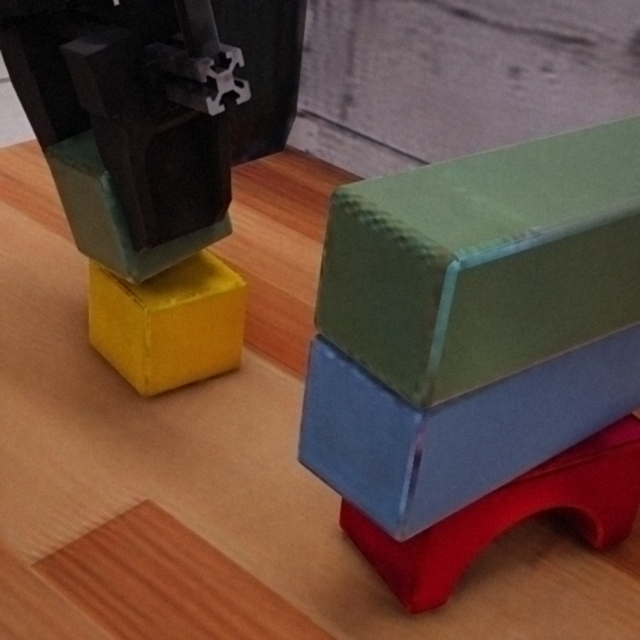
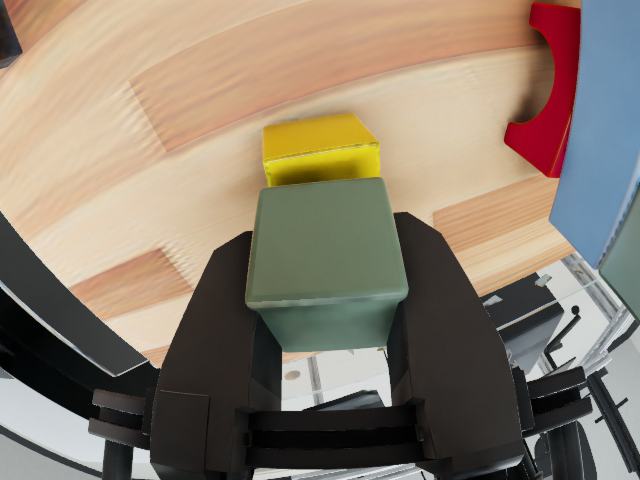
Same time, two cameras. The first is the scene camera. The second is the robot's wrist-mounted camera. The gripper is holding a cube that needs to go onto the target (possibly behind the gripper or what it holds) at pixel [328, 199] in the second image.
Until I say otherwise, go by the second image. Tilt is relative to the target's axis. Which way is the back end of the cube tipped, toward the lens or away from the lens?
Away from the lens
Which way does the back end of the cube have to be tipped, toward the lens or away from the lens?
Toward the lens
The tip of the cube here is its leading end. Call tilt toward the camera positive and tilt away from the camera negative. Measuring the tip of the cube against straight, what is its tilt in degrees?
+11.6°
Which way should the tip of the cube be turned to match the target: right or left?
Left
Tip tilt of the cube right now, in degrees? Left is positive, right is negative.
-11.1°
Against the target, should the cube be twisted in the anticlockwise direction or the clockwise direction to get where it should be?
clockwise
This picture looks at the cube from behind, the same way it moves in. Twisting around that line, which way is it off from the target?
Counterclockwise.
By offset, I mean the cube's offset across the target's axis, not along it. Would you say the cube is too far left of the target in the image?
Yes
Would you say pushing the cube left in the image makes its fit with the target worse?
Yes
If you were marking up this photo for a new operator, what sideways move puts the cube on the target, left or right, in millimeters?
Right, 2.1 mm
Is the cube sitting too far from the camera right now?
Yes
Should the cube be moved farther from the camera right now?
No
